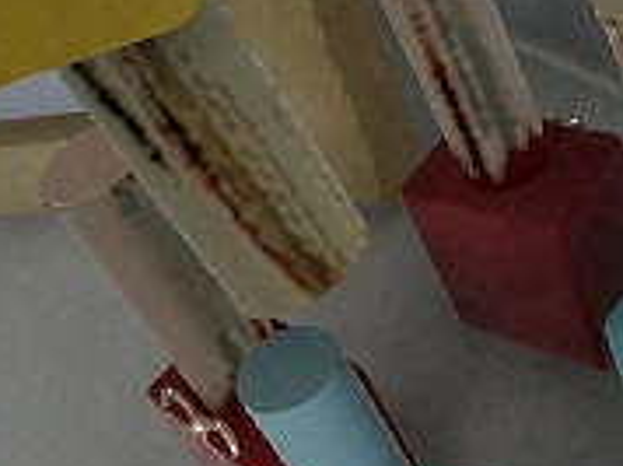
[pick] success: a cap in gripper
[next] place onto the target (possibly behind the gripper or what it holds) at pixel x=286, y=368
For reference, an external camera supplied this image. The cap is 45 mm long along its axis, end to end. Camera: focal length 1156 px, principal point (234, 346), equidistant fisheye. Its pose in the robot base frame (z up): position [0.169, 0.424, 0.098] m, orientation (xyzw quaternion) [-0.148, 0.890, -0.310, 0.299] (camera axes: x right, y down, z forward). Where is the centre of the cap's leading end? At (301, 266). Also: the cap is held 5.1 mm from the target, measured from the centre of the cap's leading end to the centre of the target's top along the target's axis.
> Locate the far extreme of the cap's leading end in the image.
(284, 240)

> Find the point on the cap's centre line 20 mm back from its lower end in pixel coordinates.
(163, 71)

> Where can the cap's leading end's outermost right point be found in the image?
(364, 222)

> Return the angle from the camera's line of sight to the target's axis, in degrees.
49 deg

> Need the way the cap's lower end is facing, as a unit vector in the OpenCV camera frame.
[0.54, 0.71, 0.46]

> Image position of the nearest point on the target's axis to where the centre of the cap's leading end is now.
(259, 328)

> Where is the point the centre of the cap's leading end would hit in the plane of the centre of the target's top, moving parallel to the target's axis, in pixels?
(326, 307)

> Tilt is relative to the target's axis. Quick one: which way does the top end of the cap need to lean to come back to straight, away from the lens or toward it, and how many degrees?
Toward the lens, 12°

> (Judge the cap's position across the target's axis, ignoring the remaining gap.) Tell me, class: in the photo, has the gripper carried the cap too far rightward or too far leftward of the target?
It has carried it too far rightward.

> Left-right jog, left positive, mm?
5.5 mm

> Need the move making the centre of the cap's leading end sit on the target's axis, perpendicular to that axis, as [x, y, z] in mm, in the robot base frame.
[0.6, 6.7, 0.0]

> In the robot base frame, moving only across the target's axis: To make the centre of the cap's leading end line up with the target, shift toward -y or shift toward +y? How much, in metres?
+y, 0.0067 m

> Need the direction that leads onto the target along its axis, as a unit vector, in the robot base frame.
[0.00, 0.00, -1.00]

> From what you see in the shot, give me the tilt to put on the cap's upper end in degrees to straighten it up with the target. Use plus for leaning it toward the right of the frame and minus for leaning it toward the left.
4°

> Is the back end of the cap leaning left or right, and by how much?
Left, 4°

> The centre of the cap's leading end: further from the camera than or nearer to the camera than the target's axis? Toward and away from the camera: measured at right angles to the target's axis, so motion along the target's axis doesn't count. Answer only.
further

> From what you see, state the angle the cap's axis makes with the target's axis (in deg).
12 deg
